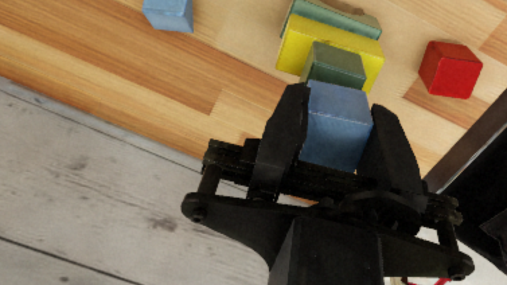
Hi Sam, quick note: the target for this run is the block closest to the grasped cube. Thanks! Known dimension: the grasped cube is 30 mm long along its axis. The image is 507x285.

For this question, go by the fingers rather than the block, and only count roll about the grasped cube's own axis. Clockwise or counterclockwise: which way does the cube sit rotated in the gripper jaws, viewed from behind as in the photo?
Counterclockwise
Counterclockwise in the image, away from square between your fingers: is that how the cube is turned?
Yes
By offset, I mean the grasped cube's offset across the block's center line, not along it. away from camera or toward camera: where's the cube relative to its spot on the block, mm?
away from camera, 4.1 mm
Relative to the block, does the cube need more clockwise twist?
Yes.
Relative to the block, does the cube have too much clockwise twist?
No.
